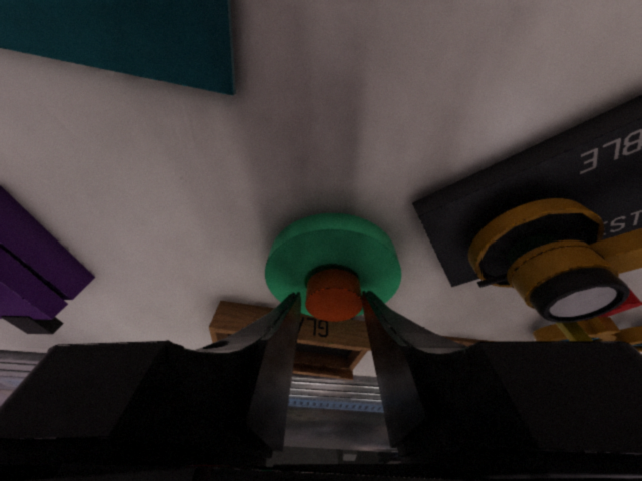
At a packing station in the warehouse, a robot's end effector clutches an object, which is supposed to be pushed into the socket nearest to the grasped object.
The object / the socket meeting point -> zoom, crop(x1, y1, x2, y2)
crop(280, 230, 390, 340)
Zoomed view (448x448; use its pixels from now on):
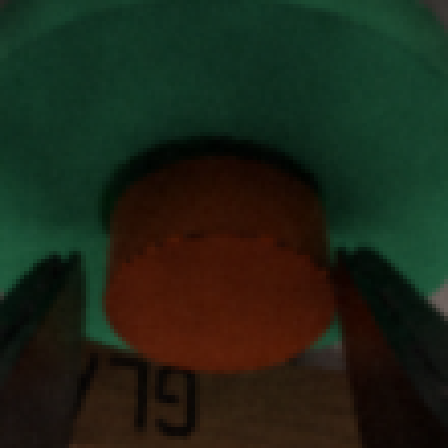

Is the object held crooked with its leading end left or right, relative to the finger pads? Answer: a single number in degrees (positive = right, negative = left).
0

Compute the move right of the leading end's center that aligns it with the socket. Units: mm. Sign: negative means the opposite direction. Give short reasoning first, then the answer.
Leading end at [217, 231], socket at [211, 215]
Gap along the axis ≈ 0.7 mm
Pushed straight in, it lands at [217, 227]
Its miss has a component of 6.0 px right
Scale that way ≈ 6.04 px/mm
Offset = 6.0 / 6.04 = 1.0 mm
So: -1.0

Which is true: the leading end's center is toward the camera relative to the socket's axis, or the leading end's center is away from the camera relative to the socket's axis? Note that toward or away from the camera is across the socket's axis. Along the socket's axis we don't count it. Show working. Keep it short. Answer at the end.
Leading end at [217, 231], socket at [211, 215]
Gap along the axis ≈ 0.7 mm
Pushed straight in, it lands at [217, 227]
Its miss has a component of 12.3 px away from the camera
Scale that way ≈ 3.84 px/mm
Offset = 12.3 / 3.84 = 3.2 mm
So: Away

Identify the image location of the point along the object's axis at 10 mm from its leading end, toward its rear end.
[219, 282]

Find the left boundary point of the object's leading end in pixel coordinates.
[110, 231]

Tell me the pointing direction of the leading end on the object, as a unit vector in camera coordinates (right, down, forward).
[0.02, -0.64, 0.77]

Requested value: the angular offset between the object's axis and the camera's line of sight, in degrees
51 deg

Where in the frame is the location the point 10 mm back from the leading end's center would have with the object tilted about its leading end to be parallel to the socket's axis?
[218, 282]

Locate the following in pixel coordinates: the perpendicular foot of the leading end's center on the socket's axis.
[211, 218]

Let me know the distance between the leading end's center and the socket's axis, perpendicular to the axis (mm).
3.3 mm
